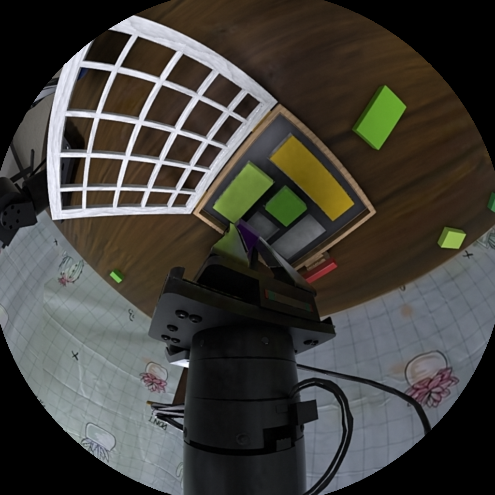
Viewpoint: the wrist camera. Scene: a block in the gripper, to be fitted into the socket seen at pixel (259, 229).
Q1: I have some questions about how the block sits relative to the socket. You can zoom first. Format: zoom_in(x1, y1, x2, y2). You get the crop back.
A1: zoom_in(170, 190, 300, 320)
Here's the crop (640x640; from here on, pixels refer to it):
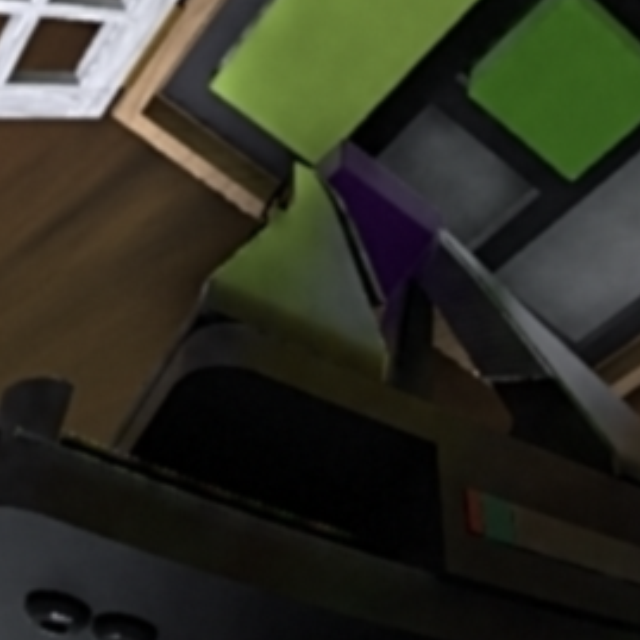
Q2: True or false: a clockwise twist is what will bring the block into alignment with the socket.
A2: False
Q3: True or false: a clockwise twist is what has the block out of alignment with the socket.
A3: True
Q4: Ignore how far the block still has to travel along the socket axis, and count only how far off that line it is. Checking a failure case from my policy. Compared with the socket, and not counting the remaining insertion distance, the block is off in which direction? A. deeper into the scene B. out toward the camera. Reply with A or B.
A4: A
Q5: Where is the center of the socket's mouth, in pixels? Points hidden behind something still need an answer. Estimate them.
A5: (439, 193)
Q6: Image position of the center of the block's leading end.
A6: (348, 218)
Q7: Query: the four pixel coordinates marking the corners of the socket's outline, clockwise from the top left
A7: (430, 102), (541, 192), (446, 274), (340, 194)
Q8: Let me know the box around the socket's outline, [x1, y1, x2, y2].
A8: [340, 102, 541, 274]
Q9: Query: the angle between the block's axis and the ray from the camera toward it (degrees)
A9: 36
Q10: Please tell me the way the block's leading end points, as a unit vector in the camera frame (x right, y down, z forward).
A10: [-0.02, -0.64, 0.77]
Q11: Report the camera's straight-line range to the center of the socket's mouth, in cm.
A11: 18.2 cm
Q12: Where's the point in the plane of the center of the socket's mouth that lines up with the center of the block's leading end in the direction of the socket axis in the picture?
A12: (359, 187)
